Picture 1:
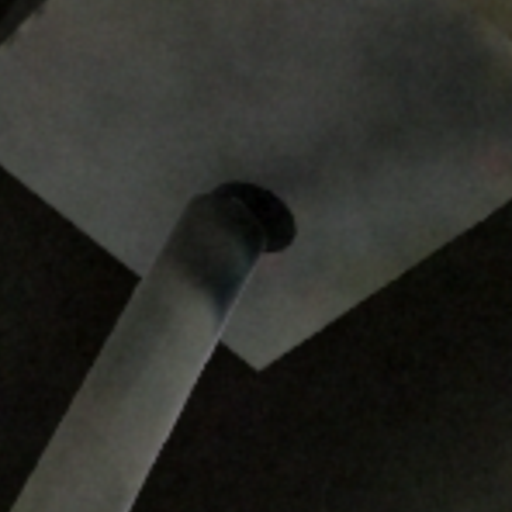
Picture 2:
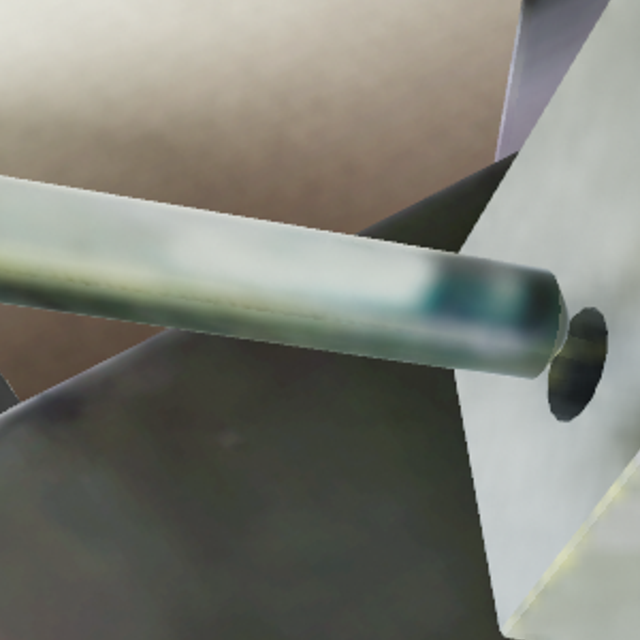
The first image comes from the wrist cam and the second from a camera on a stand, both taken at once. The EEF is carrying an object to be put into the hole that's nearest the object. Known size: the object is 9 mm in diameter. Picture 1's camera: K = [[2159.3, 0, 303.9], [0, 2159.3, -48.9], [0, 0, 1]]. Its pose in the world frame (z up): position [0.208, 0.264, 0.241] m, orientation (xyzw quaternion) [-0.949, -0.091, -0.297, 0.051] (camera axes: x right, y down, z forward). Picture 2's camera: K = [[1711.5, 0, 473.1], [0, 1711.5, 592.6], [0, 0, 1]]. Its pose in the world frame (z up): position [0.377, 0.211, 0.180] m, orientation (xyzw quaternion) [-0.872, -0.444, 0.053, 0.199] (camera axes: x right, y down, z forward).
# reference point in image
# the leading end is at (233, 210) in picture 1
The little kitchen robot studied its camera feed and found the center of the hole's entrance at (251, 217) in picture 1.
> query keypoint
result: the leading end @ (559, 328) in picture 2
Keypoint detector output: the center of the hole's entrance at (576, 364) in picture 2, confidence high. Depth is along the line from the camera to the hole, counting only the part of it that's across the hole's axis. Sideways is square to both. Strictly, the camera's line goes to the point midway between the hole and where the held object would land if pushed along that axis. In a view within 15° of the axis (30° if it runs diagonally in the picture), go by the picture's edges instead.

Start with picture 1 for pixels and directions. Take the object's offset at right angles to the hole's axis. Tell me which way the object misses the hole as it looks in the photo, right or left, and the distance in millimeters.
Left, 1.9 millimeters
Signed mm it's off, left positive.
1.9 mm
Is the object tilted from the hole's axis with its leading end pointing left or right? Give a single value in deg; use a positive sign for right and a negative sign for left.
0
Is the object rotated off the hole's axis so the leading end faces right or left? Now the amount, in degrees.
0°
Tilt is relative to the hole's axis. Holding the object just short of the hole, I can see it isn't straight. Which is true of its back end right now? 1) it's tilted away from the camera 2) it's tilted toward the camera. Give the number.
1
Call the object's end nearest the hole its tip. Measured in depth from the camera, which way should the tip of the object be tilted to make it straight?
Away from the camera
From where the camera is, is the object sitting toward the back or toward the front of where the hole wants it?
front
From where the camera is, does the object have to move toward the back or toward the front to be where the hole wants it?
back
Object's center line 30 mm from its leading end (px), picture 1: (100, 454)
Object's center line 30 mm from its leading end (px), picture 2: (201, 271)
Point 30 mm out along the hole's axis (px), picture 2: (234, 266)
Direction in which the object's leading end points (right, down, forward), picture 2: [0.93, 0.09, 0.36]
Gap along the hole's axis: 1.9 mm
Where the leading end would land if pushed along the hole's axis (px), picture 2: (579, 334)
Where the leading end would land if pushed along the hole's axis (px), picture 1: (239, 197)
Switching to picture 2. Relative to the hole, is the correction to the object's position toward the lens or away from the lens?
Toward the lens
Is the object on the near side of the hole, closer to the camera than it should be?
No
